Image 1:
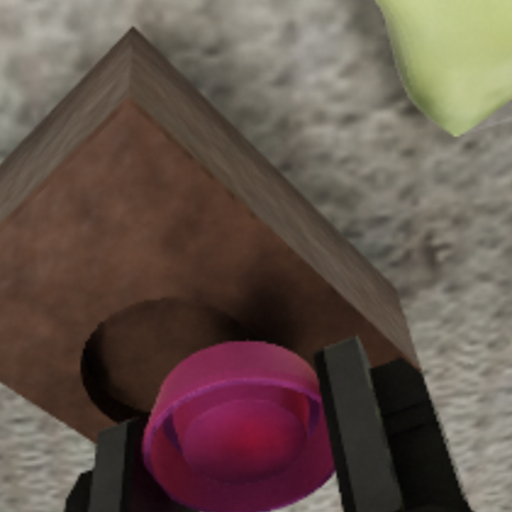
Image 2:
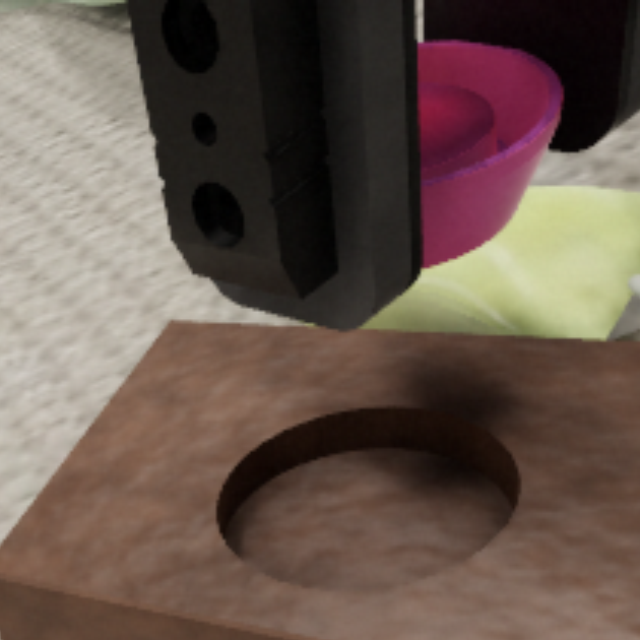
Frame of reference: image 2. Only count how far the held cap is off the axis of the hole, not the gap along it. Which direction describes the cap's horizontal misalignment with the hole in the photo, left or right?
Right
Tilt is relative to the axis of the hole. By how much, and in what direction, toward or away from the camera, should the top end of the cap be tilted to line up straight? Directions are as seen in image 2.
2.3° away from the camera
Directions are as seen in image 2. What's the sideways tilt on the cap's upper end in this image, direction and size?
Right, 3.0°
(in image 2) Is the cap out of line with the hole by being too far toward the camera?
No
